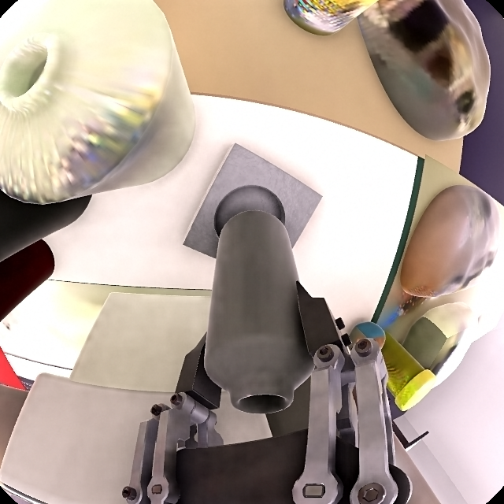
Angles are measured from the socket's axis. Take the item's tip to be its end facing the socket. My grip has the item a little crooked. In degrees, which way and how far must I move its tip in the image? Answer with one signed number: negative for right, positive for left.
11°
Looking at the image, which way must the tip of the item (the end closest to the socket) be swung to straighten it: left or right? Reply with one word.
left
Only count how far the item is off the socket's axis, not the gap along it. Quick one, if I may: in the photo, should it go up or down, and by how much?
Up, 16.2 mm
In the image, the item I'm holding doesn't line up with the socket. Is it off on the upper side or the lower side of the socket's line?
lower
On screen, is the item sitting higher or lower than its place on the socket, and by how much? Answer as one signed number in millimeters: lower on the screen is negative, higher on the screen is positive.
-16.2 mm
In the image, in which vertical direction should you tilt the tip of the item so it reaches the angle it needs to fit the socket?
Down
